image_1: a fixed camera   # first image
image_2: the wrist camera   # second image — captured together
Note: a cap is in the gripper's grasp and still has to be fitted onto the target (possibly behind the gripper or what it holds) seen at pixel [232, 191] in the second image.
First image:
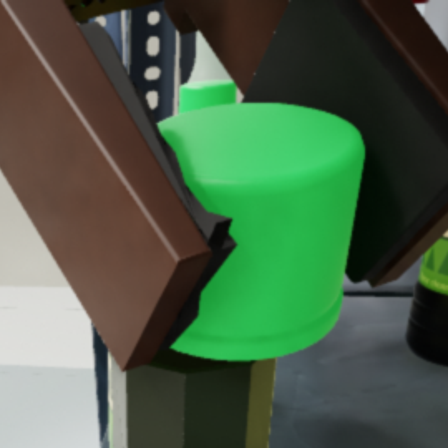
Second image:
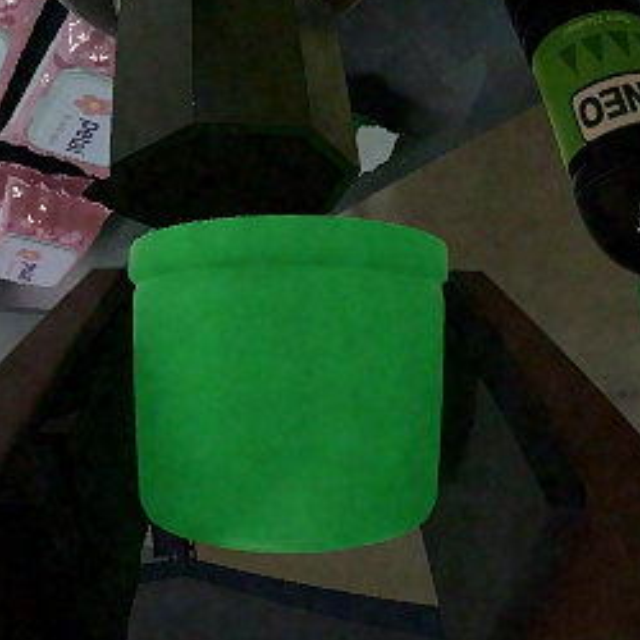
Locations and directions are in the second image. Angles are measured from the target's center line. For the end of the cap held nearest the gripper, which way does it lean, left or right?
left
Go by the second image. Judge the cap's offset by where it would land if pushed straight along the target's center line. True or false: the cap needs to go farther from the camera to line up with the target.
False
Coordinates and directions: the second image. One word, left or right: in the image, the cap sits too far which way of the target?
right
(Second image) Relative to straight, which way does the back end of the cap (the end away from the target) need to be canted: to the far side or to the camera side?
Camera side
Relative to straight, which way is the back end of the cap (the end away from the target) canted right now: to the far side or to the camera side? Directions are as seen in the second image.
Far side
